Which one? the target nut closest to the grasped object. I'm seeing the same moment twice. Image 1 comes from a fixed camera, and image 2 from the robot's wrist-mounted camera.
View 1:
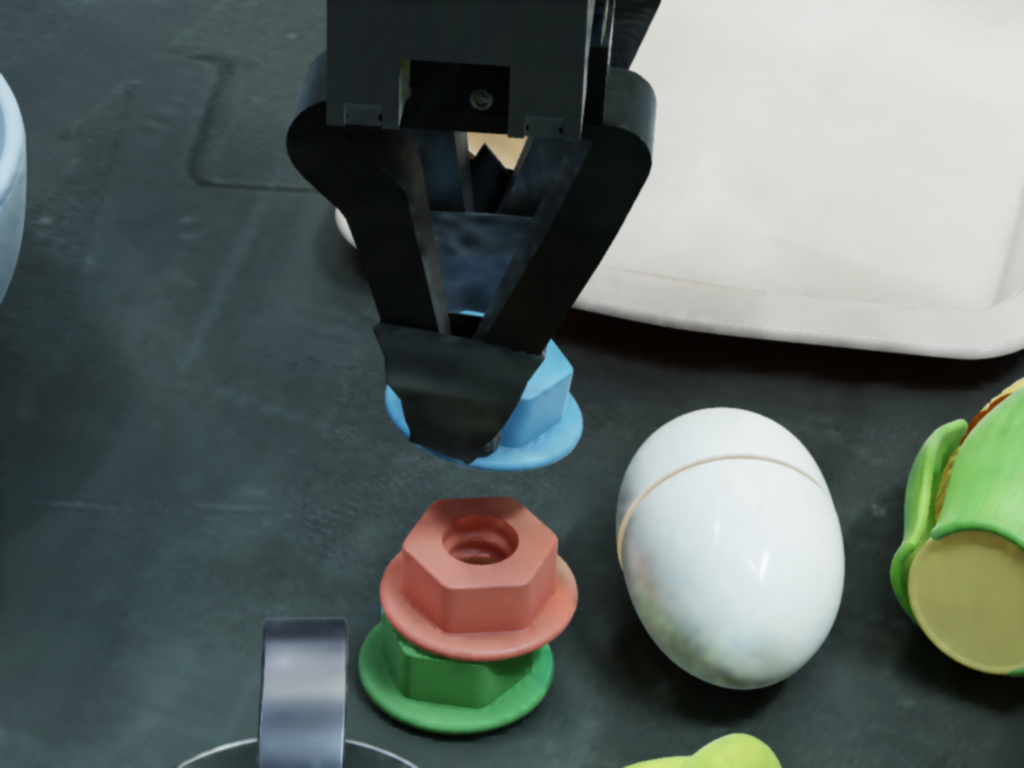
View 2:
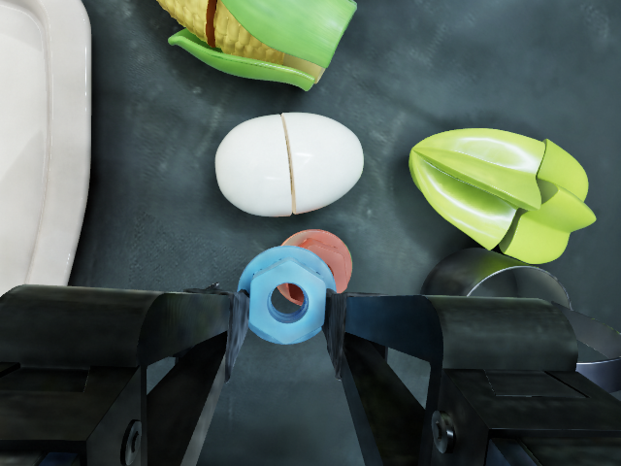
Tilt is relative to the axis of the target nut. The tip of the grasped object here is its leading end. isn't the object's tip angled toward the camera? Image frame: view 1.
yes

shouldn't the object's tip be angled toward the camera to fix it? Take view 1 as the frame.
no

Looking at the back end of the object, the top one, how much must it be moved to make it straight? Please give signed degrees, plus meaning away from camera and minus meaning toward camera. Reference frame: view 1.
-3°

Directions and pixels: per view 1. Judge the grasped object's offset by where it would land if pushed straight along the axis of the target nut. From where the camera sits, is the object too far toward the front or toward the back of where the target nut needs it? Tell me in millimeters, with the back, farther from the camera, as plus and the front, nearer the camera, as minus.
+13.5 mm

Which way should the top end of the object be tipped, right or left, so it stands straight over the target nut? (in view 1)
It should be tipped left.
